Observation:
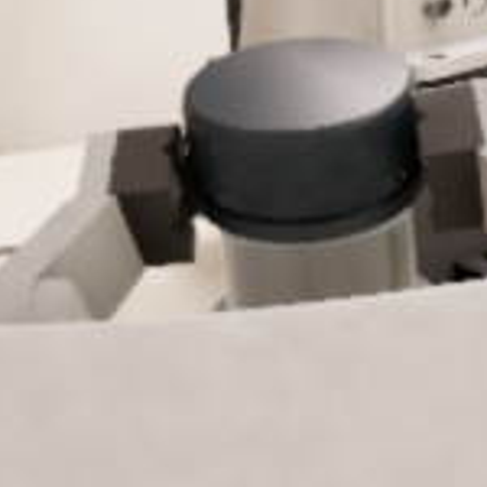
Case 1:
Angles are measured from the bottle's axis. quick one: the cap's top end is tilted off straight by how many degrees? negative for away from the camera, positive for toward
+15°
